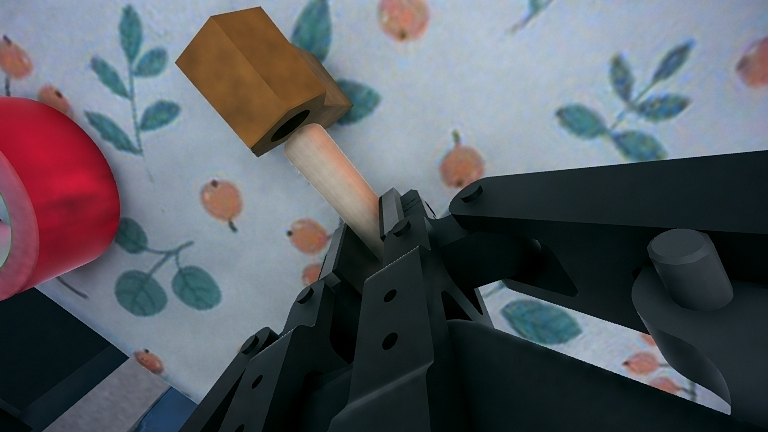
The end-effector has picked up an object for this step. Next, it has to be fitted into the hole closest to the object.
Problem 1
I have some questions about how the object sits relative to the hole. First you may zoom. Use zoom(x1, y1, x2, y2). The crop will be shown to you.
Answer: zoom(220, 70, 380, 230)
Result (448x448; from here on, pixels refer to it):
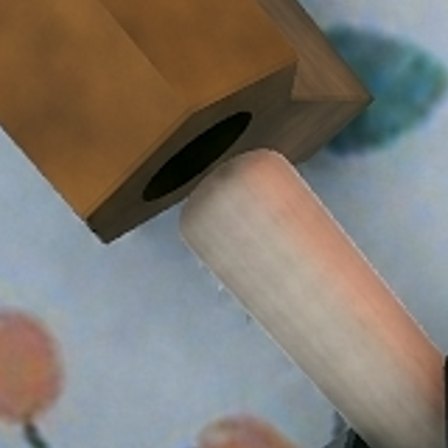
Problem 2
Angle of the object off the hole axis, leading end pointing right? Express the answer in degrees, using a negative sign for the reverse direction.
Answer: -1
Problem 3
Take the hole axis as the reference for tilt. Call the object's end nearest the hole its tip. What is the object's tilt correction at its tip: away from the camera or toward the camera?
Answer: The tip needs 7° away from the camera.
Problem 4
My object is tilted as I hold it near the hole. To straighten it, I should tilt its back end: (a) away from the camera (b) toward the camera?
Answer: b
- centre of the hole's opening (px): x=197, y=157
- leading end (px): x=211, y=173
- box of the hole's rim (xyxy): [141, 111, 251, 201]
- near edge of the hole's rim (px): x=186, y=144
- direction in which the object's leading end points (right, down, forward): [-0.61, -0.73, -0.30]
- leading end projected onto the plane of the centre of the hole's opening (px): x=195, y=154
